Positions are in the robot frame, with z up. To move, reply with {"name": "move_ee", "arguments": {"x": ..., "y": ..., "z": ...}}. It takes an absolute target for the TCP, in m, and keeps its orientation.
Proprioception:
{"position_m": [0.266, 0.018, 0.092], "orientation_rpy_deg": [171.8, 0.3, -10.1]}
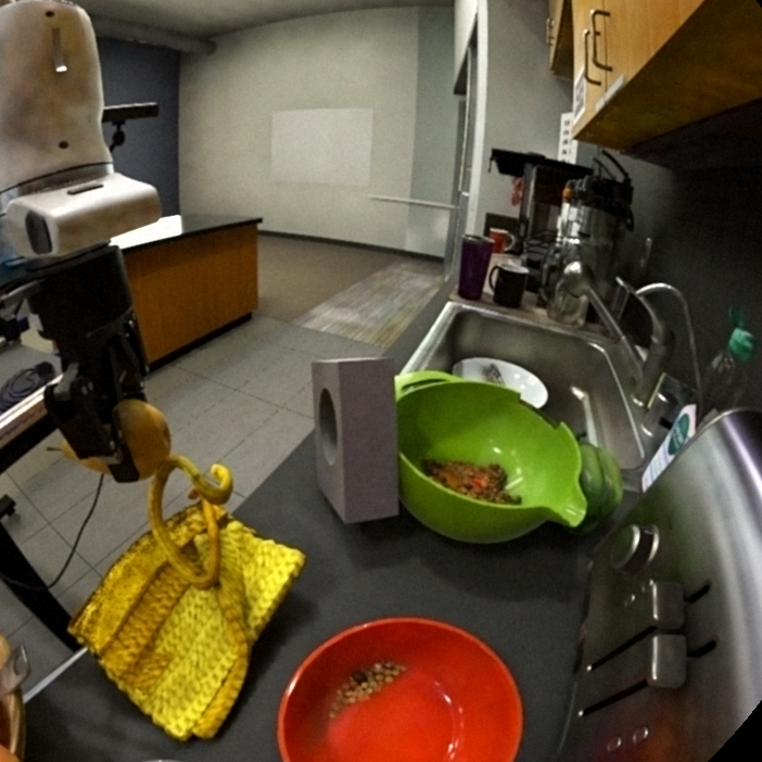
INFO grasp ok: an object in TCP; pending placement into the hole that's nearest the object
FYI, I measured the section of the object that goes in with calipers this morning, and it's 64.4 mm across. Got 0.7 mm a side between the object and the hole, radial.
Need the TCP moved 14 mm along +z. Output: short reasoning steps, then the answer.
Now at [0.266, 0.018, 0.092]
Move by [0.000, 0.000, 0.014]
x: 0.266 + 0.000 = 0.266
y: 0.018 + 0.000 = 0.018
z: 0.092 + 0.014 = 0.106
Answer: {"name": "move_ee", "arguments": {"x": 0.266, "y": 0.018, "z": 0.106}}
